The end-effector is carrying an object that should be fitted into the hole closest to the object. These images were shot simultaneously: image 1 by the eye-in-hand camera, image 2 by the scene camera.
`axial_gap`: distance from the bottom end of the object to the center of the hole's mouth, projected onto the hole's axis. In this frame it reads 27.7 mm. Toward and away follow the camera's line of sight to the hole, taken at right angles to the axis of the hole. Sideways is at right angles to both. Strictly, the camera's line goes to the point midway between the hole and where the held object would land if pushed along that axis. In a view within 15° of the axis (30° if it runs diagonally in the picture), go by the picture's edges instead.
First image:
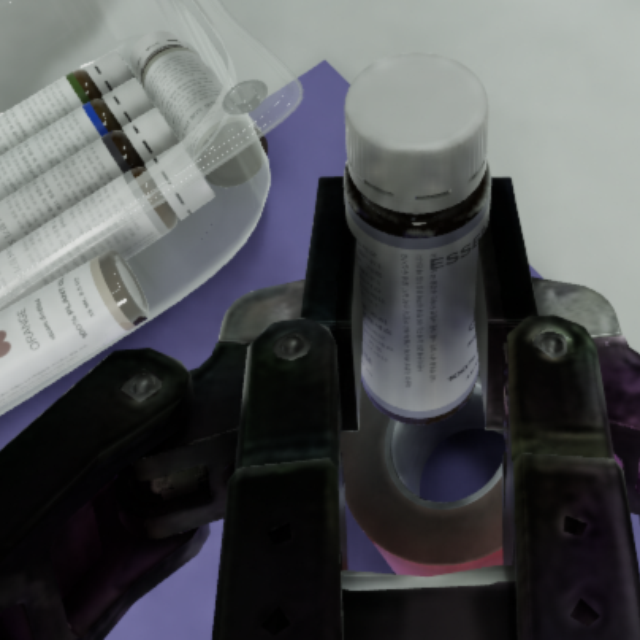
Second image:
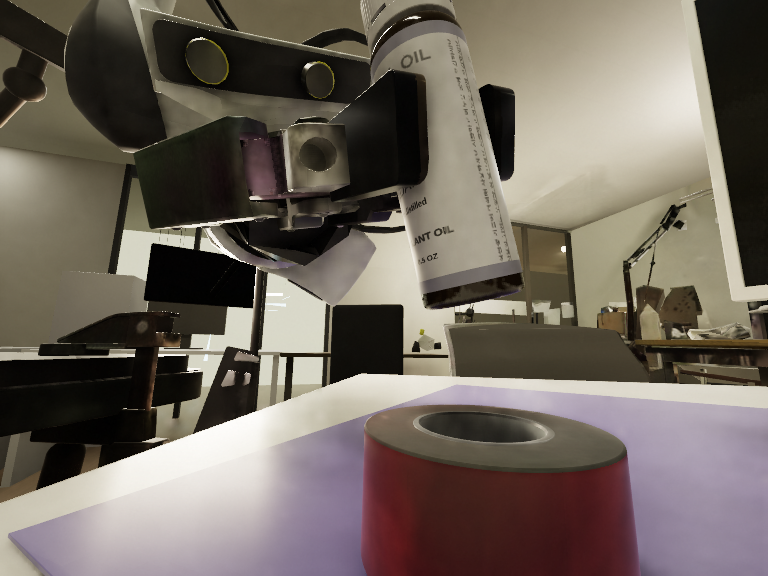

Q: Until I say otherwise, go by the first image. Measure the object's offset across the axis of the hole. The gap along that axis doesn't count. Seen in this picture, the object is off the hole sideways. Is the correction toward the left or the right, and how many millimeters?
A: Toward the left, 0.9 mm

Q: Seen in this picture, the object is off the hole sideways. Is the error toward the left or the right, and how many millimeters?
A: Toward the right, 0.9 mm

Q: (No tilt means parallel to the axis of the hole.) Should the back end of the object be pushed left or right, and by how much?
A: Left, 13°

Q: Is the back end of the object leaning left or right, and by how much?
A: Right, 13°

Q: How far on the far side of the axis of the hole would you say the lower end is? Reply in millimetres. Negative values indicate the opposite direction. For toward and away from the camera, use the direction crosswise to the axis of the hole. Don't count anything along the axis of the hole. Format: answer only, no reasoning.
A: 0.2
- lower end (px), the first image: (419, 371)
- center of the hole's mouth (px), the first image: (449, 437)
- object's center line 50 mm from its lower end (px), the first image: (417, 213)
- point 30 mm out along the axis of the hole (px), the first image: (413, 368)
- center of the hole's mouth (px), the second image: (478, 424)
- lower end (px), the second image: (473, 300)
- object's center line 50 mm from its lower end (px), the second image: (426, 98)
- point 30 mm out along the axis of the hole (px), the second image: (473, 291)
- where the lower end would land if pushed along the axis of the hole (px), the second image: (477, 425)
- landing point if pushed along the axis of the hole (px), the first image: (452, 434)
